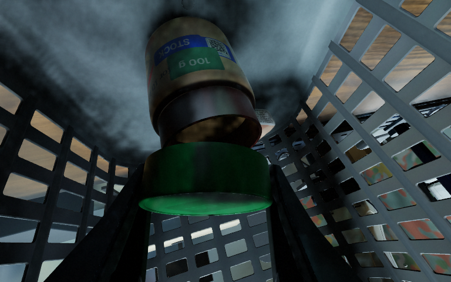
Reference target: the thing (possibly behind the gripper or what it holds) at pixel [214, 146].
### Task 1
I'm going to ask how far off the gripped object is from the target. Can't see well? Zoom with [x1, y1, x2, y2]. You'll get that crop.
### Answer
[70, 50, 280, 260]
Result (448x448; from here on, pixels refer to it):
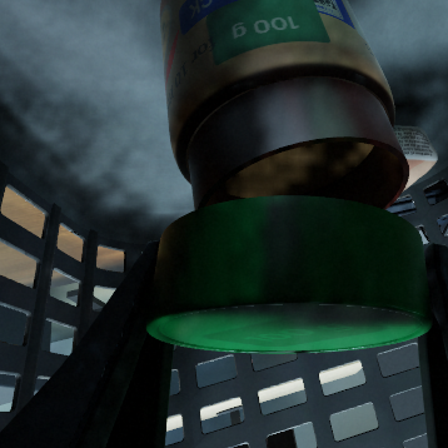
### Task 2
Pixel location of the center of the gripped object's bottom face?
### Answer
[295, 255]
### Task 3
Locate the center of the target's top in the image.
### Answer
[308, 205]
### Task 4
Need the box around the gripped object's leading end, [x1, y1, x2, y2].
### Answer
[160, 195, 421, 289]
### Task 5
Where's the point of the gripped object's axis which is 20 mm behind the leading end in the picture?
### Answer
[293, 333]
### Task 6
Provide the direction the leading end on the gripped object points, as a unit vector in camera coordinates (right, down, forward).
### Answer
[-0.03, -0.87, 0.48]
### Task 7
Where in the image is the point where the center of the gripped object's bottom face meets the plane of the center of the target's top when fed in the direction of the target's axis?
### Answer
[285, 217]
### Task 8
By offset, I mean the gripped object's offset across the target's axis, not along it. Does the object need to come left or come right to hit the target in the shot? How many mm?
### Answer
Right, 7 mm
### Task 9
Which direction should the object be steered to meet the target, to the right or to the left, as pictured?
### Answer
It should be steered to the right.
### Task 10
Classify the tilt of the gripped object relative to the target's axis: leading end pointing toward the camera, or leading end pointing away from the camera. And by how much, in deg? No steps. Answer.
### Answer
away, 1 deg
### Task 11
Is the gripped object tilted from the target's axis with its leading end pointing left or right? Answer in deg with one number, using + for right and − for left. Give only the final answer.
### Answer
14
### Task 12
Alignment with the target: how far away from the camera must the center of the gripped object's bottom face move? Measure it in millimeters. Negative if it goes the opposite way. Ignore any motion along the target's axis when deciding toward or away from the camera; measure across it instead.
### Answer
-3
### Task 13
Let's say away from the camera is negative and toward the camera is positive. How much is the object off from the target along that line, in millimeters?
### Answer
-3 mm
